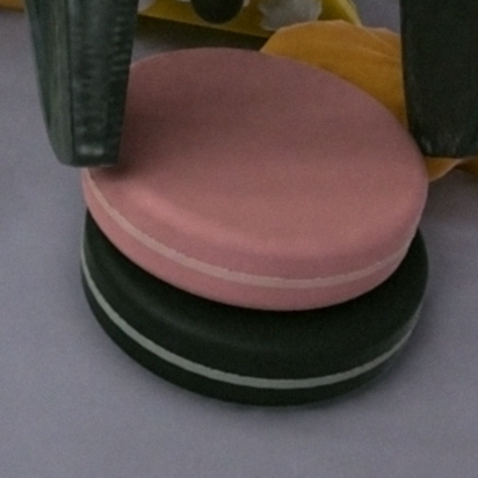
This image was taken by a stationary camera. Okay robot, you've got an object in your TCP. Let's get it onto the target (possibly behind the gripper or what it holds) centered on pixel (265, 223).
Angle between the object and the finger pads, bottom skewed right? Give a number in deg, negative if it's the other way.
-1
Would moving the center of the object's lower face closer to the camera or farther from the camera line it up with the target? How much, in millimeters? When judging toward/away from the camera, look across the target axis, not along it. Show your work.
Bottom at (249, 200), target at (265, 223)
Gap along the axis ≈ 1.9 mm
Pushed straight on, it lands at (246, 211)
Its miss has a component of 7.2 px farther from the camera
Scale that way ≈ 4.6 px/mm
Offset = 7.2 / 4.6 = 1.6 mm
Final answer: Closer, 1.6 mm
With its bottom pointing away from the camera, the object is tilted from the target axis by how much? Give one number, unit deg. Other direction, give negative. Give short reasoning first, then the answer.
Bottom at (249, 200)
10 mm back along its center line: (264, 140)
If it were straight, that would be at (263, 140)
The difference has a component of 0.7 px farther from the camera
At about 4.39 px/mm, that's 0.7 / 4.39 = 0.2 mm
Its tail end leans asin(0.2 / 10) = 1° that way, so its bottom points closer to the camera
Final answer: -1
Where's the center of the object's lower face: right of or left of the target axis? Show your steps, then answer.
Bottom at (249, 200), target at (265, 223)
Gap along the axis ≈ 1.9 mm
Pushed straight on, it lands at (246, 211)
Its miss has a component of 20.3 px left
Scale that way ≈ 7.43 px/mm
Offset = 20.3 / 7.43 = 2.7 mm
Final answer: Left
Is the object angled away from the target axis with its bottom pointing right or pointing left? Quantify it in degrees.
Left, 1 degree
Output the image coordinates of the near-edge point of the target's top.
(237, 344)
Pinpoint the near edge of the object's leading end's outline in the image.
(222, 309)
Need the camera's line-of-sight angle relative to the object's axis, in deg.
53 degrees
